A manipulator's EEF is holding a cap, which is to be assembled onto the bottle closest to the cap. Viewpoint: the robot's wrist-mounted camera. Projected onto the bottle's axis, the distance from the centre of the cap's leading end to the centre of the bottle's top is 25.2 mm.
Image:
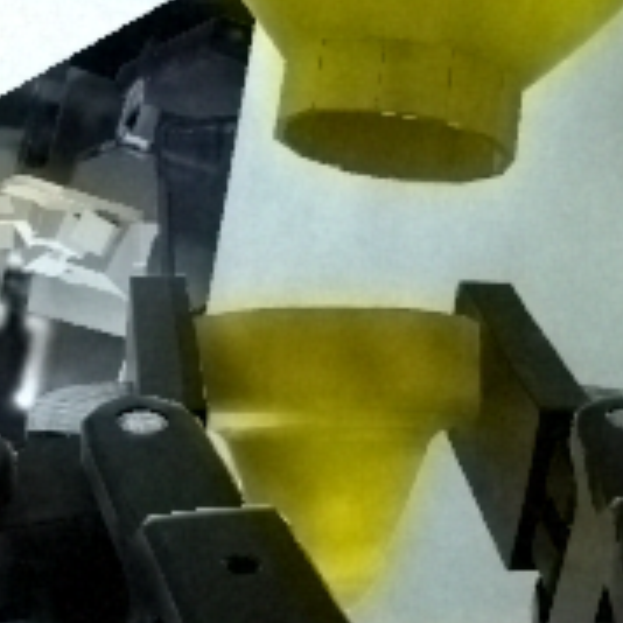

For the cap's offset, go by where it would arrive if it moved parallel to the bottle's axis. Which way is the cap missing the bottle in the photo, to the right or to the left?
It's missing it to the left.

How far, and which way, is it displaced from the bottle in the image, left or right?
5 mm left

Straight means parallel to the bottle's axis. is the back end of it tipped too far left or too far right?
right

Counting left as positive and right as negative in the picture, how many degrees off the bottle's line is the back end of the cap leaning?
-9°

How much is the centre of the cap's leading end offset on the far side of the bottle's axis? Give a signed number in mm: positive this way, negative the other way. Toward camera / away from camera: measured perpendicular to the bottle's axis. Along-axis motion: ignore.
-2

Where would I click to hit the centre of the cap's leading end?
(327, 328)

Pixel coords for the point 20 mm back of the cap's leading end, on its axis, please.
(327, 487)

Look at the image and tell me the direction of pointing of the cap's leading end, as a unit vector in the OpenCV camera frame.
[0.02, -0.97, 0.26]

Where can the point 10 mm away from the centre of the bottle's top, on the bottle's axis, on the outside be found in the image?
(382, 222)

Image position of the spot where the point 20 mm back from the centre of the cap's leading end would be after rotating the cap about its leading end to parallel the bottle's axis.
(302, 485)

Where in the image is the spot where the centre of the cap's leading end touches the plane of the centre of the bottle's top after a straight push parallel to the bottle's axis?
(355, 139)
